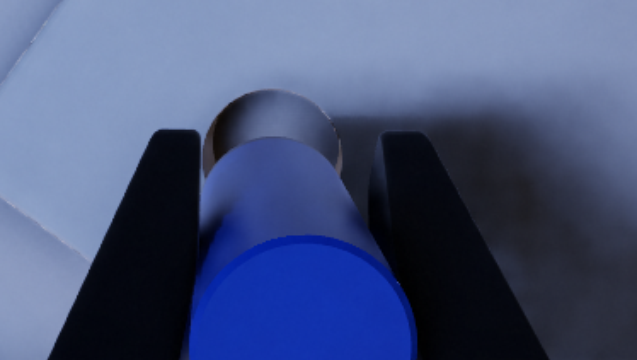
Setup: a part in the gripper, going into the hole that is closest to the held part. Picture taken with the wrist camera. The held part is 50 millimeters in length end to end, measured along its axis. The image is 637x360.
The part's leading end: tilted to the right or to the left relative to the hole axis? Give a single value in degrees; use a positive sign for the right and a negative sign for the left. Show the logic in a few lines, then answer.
Leading end at (272, 208)
30 mm back along its center line: (287, 276)
If it were straight, that would be at (259, 274)
The difference has a component of 27.8 px to the right
At about 11.61 px/mm, that's 27.8 / 11.61 = 2.4 mm
Its back end leans asin(2.4 / 30) = 5° that way, so its leading end points to the left
Final answer: -5
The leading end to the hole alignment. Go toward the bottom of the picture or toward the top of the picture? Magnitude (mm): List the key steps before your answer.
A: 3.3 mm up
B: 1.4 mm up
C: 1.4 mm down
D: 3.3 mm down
Leading end at (272, 208), hole at (272, 159)
Gap along the axis ≈ 14.4 mm
Pushed straight in, it lands at (277, 186)
Its miss has a component of 27.2 px toward the bottom of the picture
Scale that way ≈ 8.18 px/mm
Offset = 27.2 / 8.18 = 3.3 mm
Final answer: A
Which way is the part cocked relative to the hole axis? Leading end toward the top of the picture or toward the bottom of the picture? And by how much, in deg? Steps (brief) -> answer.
Leading end at (272, 208)
30 mm back along its center line: (287, 276)
If it were straight, that would be at (259, 274)
The difference has a component of 2.4 px toward the bottom of the picture
At about 11.47 px/mm, that's 2.4 / 11.47 = 0.2 mm
Its back end leans asin(0.2 / 30) = 0° that way
Final answer: 0°
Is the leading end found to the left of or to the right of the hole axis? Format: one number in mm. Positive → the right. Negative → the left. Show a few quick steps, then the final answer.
Leading end at (272, 208), hole at (272, 159)
Gap along the axis ≈ 14.4 mm
Pushed straight in, it lands at (277, 186)
Its miss has a component of 5.5 px to the right
Scale that way ≈ 8.23 px/mm
Offset = 5.5 / 8.23 = 0.7 mm
Final answer: 0.7
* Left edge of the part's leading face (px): (199, 209)
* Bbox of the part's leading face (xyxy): [199, 135, 346, 281]
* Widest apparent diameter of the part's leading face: 147 px
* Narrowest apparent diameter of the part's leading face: 144 px
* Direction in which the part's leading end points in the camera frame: [-0.07, -0.08, 0.99]
